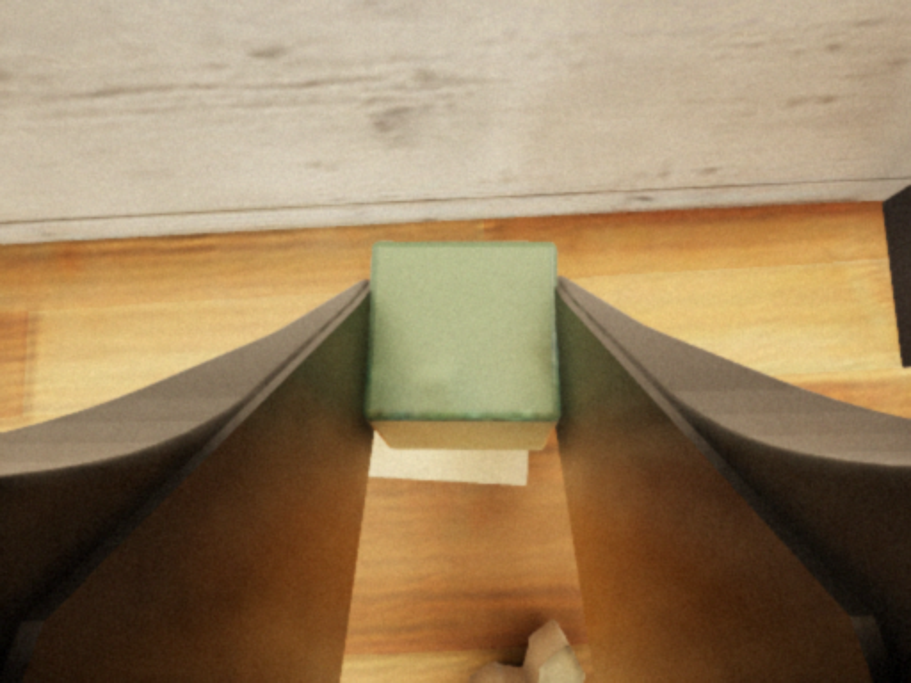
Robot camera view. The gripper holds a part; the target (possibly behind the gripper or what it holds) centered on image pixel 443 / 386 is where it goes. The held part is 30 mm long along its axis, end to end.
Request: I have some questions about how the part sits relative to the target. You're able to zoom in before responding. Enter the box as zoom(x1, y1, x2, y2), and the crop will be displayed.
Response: zoom(280, 220, 670, 610)
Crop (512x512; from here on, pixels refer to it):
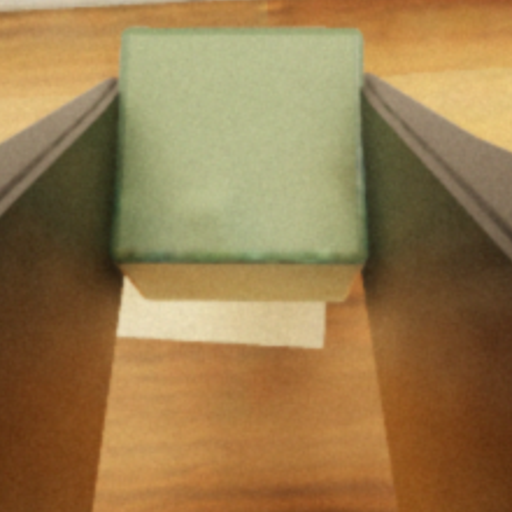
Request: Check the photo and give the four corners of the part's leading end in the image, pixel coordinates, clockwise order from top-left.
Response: x=149, y=109, x=343, y=109, x=347, y=304, x=141, y=301
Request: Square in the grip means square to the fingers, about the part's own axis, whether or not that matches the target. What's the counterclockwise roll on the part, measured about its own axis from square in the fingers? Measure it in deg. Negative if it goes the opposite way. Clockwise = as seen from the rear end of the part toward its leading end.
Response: -1
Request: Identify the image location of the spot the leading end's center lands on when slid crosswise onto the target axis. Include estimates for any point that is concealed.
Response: x=206, y=194
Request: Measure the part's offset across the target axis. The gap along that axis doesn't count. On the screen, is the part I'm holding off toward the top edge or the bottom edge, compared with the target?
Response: bottom
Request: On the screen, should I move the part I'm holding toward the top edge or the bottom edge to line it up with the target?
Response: top
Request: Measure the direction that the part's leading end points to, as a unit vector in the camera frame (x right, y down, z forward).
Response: [0.03, 0.29, 0.96]
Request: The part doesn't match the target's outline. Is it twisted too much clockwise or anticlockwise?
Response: anticlockwise
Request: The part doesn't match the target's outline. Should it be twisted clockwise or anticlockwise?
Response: clockwise
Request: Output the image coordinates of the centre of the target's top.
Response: x=214, y=217
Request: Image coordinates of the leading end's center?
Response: x=245, y=203
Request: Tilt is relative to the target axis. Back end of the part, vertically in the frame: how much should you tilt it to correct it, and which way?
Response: 7°, down
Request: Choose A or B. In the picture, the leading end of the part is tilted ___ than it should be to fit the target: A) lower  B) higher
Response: A
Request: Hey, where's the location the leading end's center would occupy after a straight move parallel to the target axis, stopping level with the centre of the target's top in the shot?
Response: x=246, y=225
